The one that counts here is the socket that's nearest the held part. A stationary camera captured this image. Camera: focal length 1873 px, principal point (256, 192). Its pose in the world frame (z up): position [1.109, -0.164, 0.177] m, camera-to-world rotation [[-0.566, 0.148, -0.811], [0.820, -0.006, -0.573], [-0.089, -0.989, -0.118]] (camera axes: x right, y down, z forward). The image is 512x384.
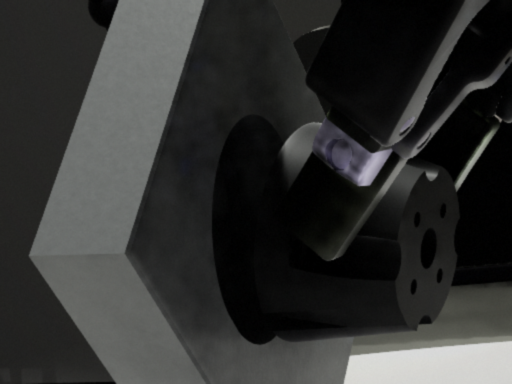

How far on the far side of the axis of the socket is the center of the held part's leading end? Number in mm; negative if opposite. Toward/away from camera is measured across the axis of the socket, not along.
11.7
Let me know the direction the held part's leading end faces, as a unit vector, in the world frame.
[0.11, -0.98, 0.13]
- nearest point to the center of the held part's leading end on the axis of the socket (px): (290, 228)
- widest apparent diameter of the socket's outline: 230 px
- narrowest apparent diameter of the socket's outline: 88 px
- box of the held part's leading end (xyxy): [254, 122, 352, 341]
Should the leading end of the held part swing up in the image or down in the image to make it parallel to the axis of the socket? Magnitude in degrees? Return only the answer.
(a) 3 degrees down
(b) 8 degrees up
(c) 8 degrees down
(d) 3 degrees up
c
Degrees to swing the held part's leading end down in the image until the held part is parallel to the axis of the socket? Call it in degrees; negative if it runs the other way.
8
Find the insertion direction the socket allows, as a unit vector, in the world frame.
[0.22, -0.98, 0.00]
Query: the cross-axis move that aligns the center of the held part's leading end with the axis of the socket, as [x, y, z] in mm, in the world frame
[11.1, 2.4, 3.0]
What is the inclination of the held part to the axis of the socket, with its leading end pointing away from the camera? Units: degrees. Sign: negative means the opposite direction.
5
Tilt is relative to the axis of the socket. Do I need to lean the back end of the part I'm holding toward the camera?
No.
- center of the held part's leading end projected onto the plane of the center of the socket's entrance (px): (274, 233)
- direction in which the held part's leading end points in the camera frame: [-0.88, -0.11, 0.46]
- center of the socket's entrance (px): (258, 229)
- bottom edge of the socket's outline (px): (262, 344)
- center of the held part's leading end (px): (305, 232)
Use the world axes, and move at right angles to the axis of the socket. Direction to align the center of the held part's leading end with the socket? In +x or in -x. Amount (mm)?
+x, 11.1 mm
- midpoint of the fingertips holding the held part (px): (347, 232)
